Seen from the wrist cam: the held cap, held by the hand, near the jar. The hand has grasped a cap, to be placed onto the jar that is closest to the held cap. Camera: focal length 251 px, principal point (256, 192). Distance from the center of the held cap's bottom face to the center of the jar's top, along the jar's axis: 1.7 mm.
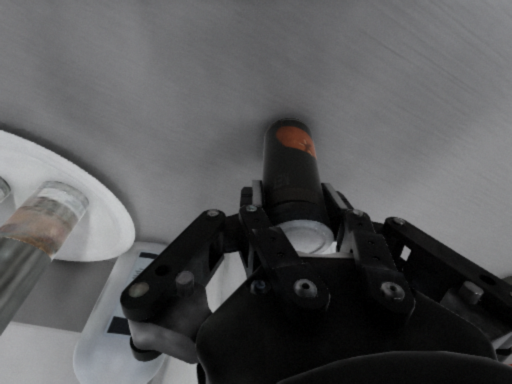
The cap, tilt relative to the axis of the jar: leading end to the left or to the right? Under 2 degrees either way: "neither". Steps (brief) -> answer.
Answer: Leading end at (294, 224)
10 mm back along its center line: (296, 238)
If it were straight, that would be at (294, 238)
The difference has a component of 1.3 px to the right
At about 1.79 px/mm, that's 1.3 / 1.79 = 0.7 mm
Its tail end leans asin(0.7 / 10) = 4° that way, so its leading end points to the left
Answer: Left
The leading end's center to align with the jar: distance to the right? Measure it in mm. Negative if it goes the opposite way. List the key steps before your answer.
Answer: Leading end at (294, 224), jar at (293, 222)
Gap along the axis ≈ 1.7 mm
Pushed straight on, it lands at (293, 221)
Its miss has a component of 0.8 px to the right
Scale that way ≈ 1.69 px/mm
Offset = 0.8 / 1.69 = 0.5 mm
Answer: -0.5
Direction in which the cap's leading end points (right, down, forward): [-0.02, -0.73, 0.68]
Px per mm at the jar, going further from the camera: 1.0
